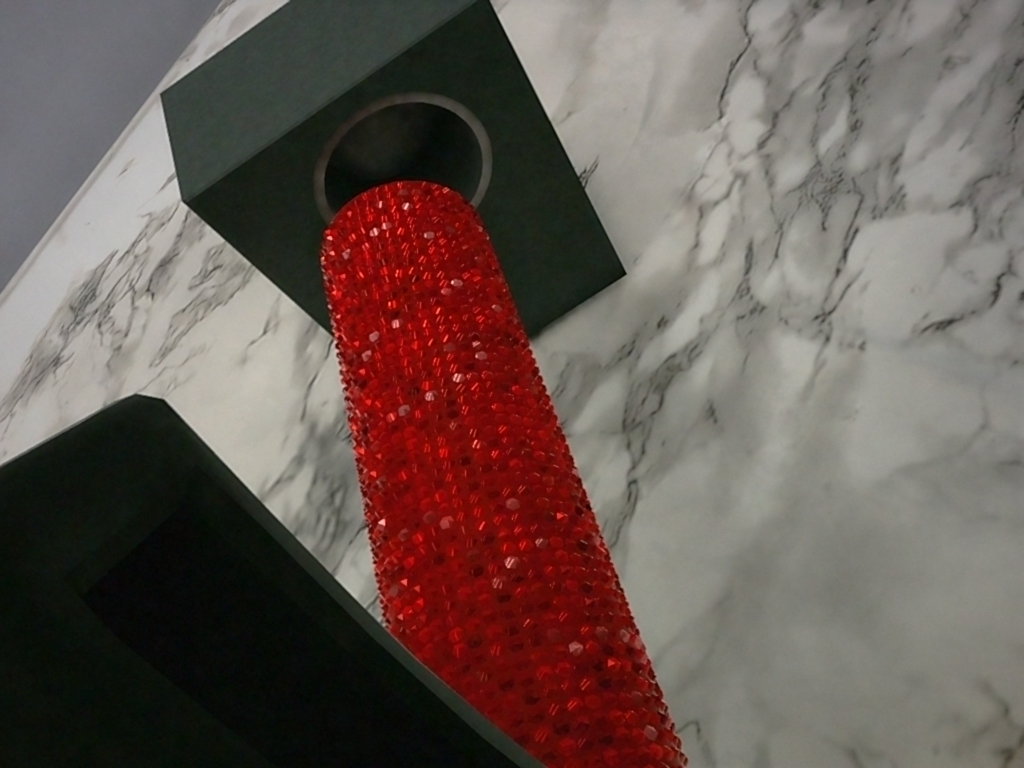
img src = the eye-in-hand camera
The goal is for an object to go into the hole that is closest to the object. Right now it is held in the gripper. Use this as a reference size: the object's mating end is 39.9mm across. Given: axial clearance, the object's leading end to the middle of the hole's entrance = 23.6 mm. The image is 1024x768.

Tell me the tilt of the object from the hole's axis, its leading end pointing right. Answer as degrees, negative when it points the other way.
+6

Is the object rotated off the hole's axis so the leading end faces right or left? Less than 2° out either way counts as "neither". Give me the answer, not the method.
right

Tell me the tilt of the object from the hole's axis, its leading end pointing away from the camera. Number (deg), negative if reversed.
0

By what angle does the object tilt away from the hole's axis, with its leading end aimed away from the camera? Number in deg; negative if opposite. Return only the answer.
0

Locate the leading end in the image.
[402, 243]

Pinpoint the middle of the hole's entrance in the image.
[406, 178]

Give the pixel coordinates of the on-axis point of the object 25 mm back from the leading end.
[422, 316]

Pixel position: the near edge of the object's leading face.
[371, 183]

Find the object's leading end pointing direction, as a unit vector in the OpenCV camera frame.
[-0.26, -0.75, 0.61]

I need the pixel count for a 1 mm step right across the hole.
3.9

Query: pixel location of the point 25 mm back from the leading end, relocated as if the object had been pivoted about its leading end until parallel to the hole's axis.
[434, 311]

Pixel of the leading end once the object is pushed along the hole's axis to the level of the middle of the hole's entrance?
[376, 187]
